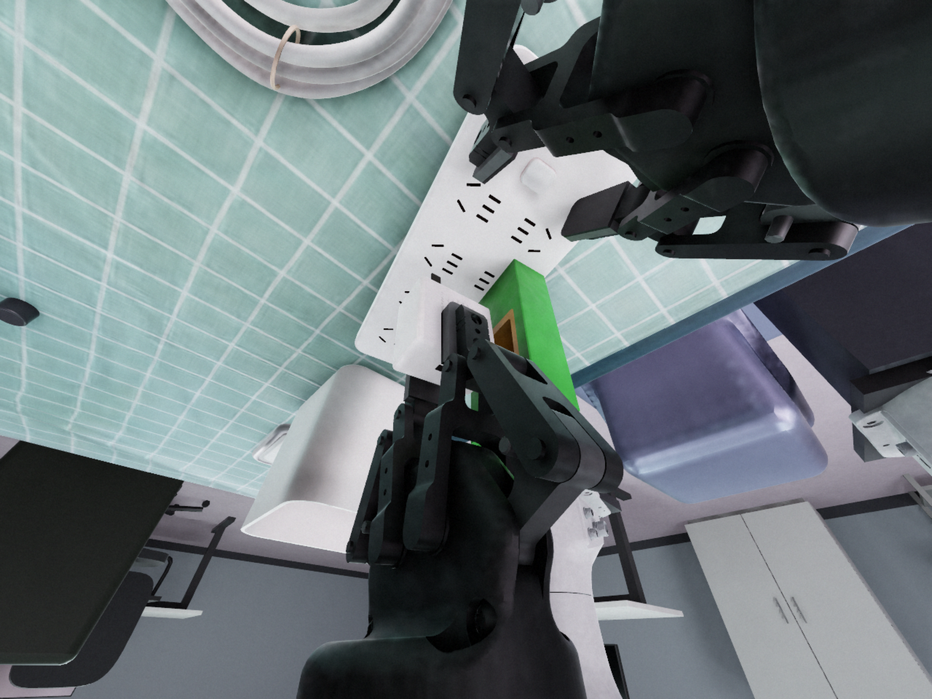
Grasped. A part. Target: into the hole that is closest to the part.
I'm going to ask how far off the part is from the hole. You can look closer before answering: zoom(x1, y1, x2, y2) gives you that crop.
zoom(380, 240, 570, 430)
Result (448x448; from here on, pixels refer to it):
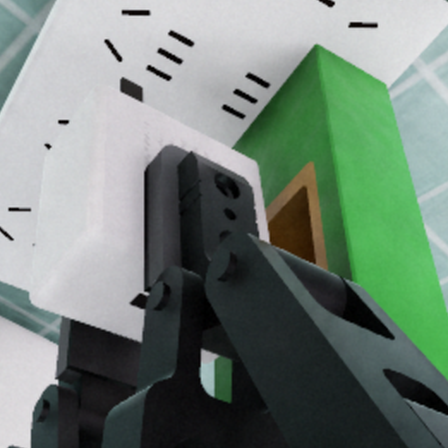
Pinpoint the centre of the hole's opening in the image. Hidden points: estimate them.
(275,293)
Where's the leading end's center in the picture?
(236,260)
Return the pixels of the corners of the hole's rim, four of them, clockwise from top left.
(306,181), (325,345), (242,414), (239,253)
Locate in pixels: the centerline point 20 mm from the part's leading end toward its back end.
(168,232)
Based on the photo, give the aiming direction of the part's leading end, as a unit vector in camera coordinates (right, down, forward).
[0.81, 0.34, 0.47]
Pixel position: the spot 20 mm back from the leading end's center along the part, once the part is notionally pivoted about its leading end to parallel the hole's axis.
(165,230)
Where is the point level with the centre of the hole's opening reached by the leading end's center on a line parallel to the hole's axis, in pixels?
(250,267)
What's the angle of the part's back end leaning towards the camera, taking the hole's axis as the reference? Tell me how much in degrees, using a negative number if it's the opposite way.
6.6
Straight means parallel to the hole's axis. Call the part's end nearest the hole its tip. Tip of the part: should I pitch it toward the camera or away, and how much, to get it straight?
Toward, 6.6°
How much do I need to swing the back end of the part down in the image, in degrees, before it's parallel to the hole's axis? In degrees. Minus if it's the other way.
-0.4
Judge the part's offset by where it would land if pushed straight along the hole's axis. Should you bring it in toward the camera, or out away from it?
In toward the camera
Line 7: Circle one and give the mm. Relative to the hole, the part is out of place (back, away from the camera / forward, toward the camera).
Back, away from the camera, 17.8 mm
